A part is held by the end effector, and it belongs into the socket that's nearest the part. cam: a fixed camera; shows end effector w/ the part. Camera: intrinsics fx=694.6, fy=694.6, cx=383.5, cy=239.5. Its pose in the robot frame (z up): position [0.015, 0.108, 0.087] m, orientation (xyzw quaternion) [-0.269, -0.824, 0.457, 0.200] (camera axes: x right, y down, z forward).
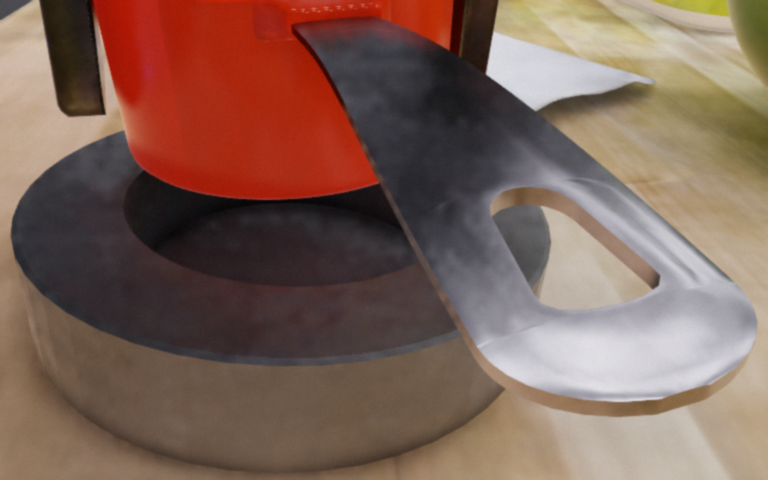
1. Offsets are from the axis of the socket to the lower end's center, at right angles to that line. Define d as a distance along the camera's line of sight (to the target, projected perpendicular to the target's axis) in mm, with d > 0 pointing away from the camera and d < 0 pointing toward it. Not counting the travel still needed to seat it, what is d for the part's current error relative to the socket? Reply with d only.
4
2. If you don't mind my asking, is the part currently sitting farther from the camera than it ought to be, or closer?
farther
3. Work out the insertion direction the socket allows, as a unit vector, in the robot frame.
[0.00, 0.00, -1.00]
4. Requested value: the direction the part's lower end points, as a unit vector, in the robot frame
[-0.07, 0.05, -1.00]
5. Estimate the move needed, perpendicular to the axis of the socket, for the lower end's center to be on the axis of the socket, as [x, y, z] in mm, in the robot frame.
[1.3, 4.1, 0.0]
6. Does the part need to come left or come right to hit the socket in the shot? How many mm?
Right, 1 mm
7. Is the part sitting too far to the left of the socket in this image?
Yes
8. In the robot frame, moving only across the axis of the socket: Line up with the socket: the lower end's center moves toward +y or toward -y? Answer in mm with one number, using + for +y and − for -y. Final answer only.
4
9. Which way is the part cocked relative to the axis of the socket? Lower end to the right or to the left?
Right
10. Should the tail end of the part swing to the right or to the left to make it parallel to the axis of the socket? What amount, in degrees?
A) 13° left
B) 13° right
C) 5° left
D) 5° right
D
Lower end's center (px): [290, 134]
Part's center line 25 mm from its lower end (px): [279, 2]
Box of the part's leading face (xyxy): [132, 86, 441, 203]
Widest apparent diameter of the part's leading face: 310 px
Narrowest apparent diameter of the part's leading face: 116 px
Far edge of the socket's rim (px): [295, 134]
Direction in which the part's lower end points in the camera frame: [0.00, 0.86, 0.50]
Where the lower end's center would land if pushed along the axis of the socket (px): [289, 185]
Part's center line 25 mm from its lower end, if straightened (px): [292, 2]
